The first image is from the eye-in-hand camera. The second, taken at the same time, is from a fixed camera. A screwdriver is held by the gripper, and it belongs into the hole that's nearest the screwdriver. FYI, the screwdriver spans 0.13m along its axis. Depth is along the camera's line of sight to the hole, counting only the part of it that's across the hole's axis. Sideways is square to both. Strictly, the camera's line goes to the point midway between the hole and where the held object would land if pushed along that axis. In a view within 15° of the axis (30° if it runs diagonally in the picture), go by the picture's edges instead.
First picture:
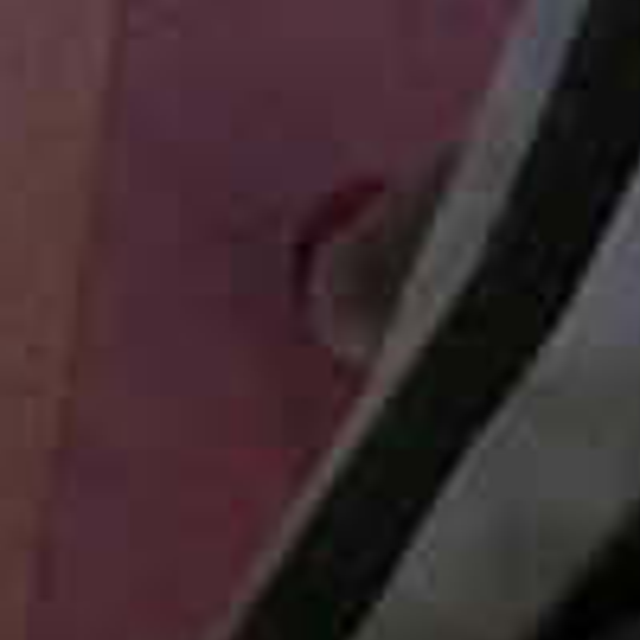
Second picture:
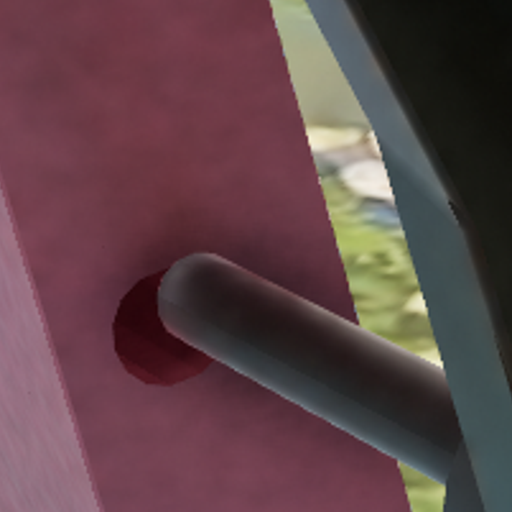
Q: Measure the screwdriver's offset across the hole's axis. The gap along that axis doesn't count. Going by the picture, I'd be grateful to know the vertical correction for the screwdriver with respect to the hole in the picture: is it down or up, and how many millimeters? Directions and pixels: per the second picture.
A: Down, 2.7 mm

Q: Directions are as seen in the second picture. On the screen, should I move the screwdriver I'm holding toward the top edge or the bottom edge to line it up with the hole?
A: bottom

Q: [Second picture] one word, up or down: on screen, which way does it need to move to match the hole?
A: down
